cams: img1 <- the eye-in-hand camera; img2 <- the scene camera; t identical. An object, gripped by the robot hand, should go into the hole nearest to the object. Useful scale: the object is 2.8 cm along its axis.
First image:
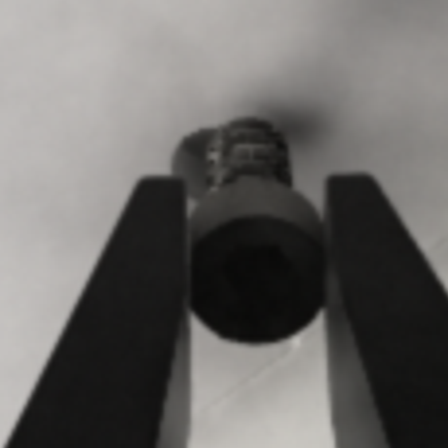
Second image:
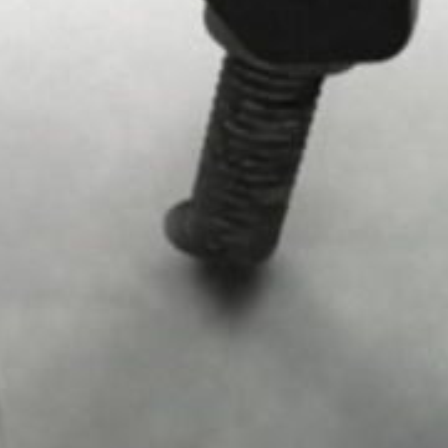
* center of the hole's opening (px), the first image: (216, 166)
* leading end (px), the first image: (247, 153)
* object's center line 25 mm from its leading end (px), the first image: (256, 264)
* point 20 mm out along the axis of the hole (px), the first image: (224, 274)
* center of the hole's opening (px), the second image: (212, 227)
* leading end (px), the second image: (230, 236)
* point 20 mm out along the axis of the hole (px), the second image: (231, 33)
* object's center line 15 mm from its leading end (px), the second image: (267, 92)
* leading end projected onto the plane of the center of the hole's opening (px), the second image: (228, 254)
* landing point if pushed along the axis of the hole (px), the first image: (246, 143)
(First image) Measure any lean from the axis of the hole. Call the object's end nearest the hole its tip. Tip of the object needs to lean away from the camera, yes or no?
No
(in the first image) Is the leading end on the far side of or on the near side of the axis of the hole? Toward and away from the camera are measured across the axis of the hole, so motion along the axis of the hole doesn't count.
near side
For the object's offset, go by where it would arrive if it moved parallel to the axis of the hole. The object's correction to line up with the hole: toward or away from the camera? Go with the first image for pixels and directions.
Away
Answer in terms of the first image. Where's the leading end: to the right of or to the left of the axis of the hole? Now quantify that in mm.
right, 3 mm
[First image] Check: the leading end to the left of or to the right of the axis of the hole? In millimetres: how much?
right, 3 mm
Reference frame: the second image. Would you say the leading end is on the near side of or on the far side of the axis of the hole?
near side
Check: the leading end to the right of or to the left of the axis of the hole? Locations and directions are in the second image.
right
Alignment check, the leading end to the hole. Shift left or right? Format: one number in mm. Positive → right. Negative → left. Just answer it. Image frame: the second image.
-2
